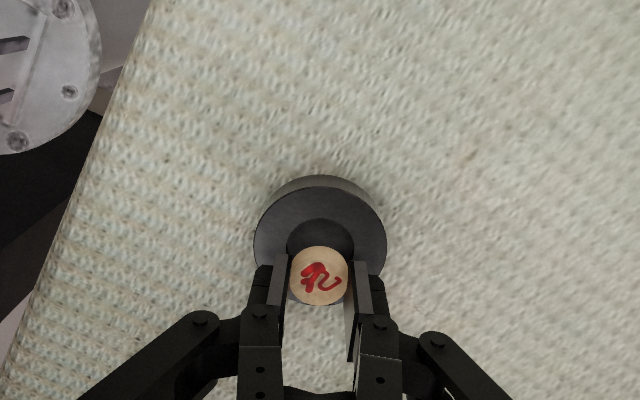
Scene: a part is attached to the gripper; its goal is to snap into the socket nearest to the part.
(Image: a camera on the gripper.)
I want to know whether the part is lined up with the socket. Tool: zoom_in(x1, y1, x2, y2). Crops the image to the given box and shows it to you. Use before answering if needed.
zoom_in(250, 190, 390, 330)
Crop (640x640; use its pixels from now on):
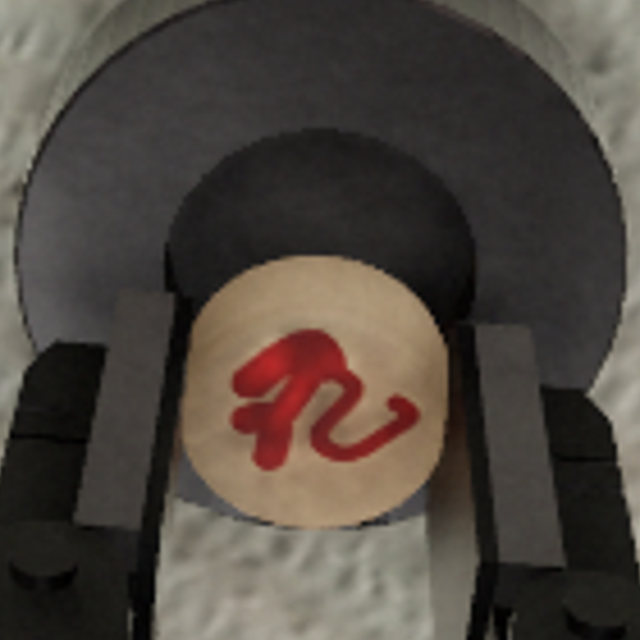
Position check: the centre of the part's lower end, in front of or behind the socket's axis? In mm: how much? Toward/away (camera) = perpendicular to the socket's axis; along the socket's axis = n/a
7.1 mm behind
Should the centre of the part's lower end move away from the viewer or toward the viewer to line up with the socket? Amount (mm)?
7.1 mm toward
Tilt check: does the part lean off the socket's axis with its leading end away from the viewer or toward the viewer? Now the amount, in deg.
6 degrees toward
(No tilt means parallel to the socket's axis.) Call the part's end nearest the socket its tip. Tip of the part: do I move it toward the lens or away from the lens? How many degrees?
Away from the lens, 6°
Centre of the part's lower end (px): (315, 358)
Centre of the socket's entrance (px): (320, 272)
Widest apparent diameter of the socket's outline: 313 px
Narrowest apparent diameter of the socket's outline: 277 px
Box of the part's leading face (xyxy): [185, 248, 445, 461]
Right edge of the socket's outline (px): (477, 277)
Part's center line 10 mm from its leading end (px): (313, 424)
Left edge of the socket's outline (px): (163, 268)
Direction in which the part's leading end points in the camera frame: [0.01, -0.47, 0.88]
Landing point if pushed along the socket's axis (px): (316, 340)
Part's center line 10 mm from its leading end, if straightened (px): (313, 414)
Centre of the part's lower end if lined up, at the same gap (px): (320, 289)
